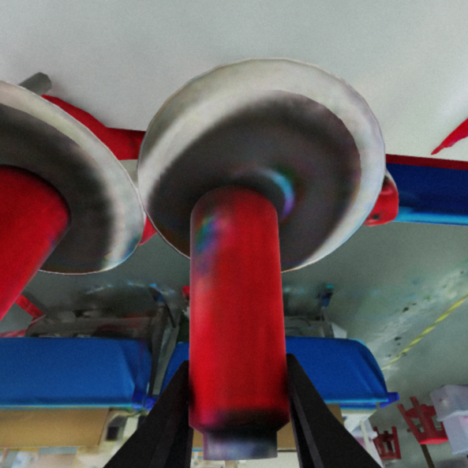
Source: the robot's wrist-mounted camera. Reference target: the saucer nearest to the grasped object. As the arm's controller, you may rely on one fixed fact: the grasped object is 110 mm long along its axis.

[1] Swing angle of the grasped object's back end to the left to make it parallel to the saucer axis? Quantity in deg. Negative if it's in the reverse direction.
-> 1
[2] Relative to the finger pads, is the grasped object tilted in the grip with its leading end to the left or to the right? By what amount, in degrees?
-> right, 1°
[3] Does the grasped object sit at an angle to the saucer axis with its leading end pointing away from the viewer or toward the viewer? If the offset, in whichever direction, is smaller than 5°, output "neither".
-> toward
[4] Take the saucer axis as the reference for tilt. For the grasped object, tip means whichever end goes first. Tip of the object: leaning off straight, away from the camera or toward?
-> Toward
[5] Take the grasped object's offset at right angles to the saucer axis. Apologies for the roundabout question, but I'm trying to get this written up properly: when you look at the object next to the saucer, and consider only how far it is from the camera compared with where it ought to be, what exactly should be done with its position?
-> Move it closer to the camera
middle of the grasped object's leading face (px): [234, 215]
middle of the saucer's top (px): [259, 199]
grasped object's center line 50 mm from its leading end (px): [236, 297]
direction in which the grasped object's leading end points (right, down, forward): [-0.03, -0.83, 0.55]
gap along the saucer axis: 0.69 cm
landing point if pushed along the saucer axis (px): [234, 208]
